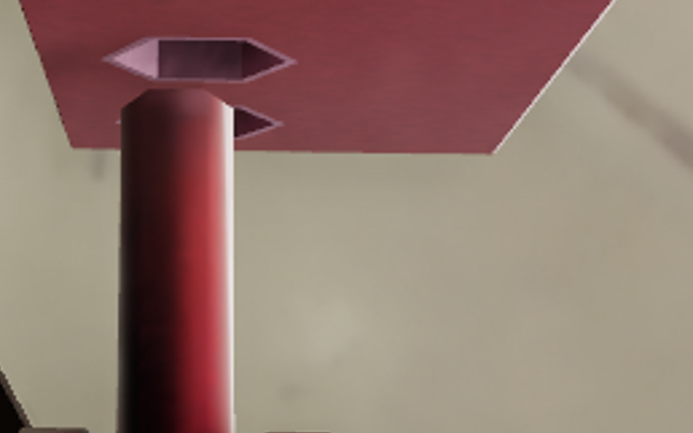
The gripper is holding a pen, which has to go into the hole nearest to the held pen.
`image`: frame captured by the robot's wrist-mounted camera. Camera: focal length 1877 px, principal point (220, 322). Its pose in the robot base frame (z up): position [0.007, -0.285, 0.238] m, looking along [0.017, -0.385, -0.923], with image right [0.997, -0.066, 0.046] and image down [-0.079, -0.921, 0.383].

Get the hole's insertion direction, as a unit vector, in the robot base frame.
[0.09, 0.87, -0.48]
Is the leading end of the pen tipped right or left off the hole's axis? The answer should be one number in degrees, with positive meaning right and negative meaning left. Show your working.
Leading end at (177, 88)
20 mm back along its center line: (176, 294)
If it were straight, that would be at (173, 302)
The difference has a component of 2.5 px right
At about 10.96 px/mm, that's 2.5 / 10.96 = 0.2 mm
Its tail end leans asin(0.2 / 20) = 1° that way, so its leading end points left
So: -1
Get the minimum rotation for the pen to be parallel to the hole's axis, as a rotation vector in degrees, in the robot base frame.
[10, -1, 0]
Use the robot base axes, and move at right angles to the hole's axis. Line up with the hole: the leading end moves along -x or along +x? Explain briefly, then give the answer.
Move right ≈ 2.0 mm, along [1.00, -0.09, 0.03]
Move to the far side ≈ 0.1 mm, along [-0.01, -0.48, -0.88]
x: 2.0 × 1.0 + 0.1 × -0.01 = 2.0 mm
So: +x
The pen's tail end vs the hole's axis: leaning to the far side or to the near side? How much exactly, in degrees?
near side, 10 deg
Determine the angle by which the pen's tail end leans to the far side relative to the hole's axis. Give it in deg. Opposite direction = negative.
-10
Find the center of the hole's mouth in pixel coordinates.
(199, 60)
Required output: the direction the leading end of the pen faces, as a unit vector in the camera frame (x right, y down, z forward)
[0.00, -0.96, 0.28]
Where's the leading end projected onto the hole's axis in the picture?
(198, 89)
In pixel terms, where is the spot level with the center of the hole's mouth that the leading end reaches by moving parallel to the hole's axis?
(177, 59)
